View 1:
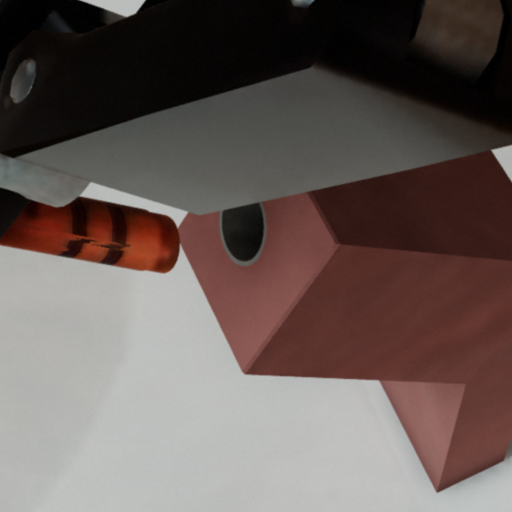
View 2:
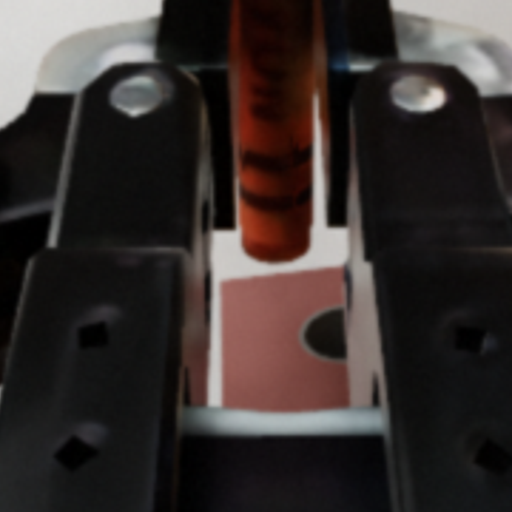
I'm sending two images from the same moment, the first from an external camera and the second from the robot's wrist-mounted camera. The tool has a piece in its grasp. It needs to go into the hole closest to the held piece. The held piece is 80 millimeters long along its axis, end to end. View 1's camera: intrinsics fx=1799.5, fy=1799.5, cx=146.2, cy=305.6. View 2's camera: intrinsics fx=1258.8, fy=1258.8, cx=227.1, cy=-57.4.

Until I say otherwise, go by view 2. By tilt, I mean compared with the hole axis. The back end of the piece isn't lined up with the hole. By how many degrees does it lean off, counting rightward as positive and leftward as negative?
+6.8°
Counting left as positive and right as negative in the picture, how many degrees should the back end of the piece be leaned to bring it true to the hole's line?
6.8°
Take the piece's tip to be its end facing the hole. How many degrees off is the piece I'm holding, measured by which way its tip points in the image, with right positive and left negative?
-6.8°
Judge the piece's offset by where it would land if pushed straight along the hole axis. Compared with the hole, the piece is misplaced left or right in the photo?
Left
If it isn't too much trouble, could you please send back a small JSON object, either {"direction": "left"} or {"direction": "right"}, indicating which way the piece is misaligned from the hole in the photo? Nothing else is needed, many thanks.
{"direction": "left"}
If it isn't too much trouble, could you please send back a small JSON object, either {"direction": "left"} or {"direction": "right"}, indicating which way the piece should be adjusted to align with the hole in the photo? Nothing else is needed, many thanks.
{"direction": "right"}
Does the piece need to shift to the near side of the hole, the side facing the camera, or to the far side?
far
